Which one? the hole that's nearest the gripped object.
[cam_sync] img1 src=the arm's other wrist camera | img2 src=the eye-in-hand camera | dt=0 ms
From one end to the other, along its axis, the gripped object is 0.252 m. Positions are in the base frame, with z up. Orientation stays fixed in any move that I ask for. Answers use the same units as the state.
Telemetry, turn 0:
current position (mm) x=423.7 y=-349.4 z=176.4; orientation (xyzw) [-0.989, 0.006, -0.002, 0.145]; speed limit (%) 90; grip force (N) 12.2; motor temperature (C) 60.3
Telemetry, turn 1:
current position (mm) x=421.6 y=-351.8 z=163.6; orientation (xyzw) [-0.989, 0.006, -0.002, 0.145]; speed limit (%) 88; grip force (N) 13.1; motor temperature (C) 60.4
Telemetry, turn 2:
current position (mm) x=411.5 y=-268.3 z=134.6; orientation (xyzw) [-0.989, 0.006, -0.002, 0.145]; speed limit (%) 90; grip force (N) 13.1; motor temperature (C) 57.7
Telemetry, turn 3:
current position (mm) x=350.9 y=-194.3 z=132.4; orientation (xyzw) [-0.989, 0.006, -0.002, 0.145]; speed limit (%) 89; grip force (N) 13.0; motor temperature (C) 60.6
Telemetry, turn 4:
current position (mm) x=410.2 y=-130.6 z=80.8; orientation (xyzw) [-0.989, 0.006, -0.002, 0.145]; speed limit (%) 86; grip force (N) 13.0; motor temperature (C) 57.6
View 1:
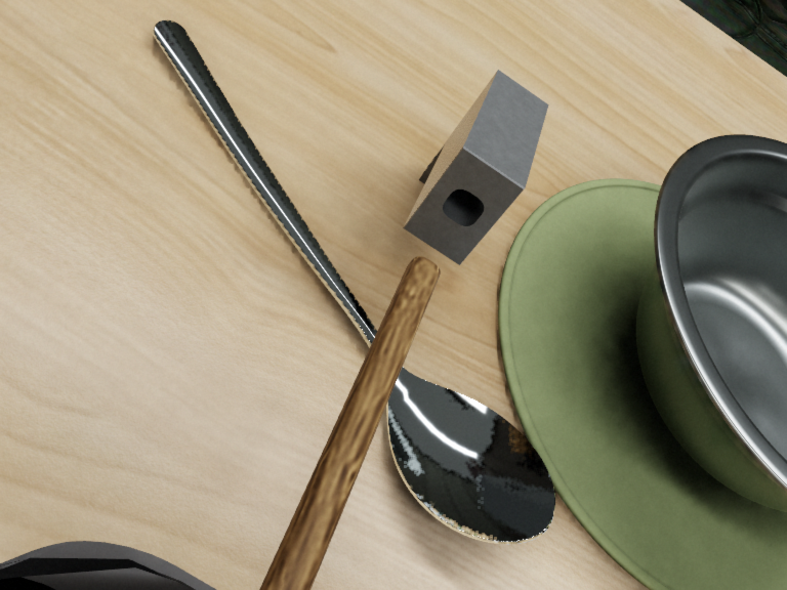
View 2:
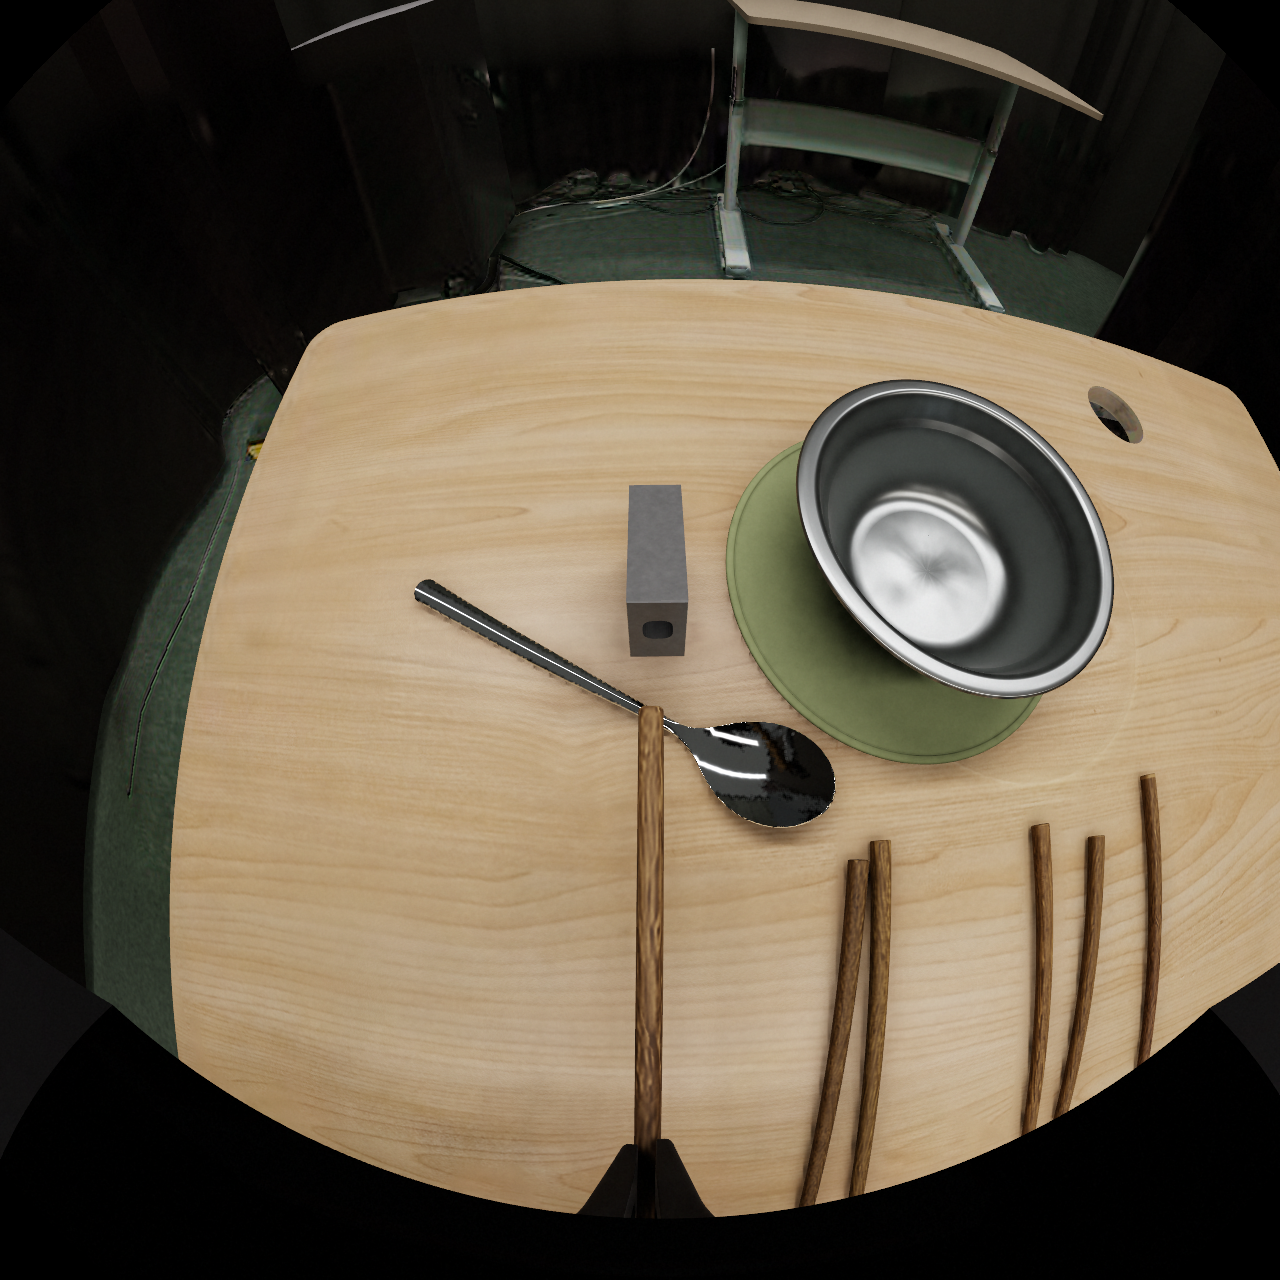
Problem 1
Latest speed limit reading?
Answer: 86%

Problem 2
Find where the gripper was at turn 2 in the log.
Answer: x=411.5 y=-268.3 z=134.6

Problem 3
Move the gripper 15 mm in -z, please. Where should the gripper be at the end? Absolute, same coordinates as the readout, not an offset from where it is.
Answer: x=410.2 y=-130.6 z=65.8
